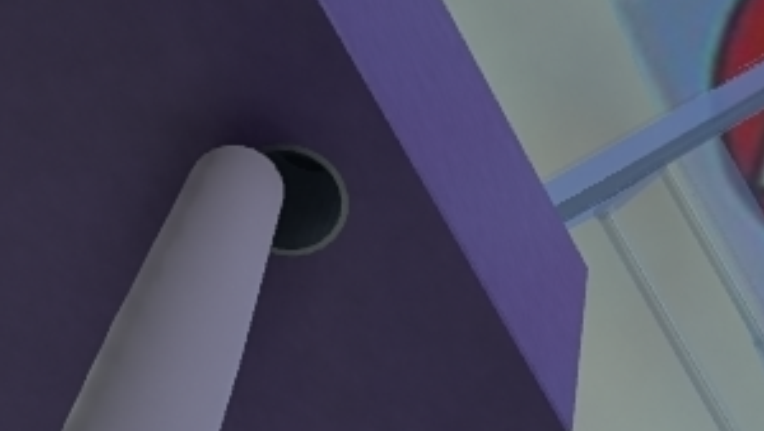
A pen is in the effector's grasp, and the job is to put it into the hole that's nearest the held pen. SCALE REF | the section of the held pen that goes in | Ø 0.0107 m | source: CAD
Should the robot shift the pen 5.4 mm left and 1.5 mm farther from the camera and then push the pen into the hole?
No. That move goes the wrong way. Tilt the pen's tail end 2° left and 4° farther from the camera, pivoting on its leading end. Shift the pen 5.4 mm right and 1.5 mm farther from the camera. Then slide it straight in.
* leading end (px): (238, 182)
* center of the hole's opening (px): (285, 201)
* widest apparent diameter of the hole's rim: 112 px
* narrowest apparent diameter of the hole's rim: 98 px
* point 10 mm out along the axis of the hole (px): (266, 247)
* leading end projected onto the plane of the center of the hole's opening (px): (244, 169)
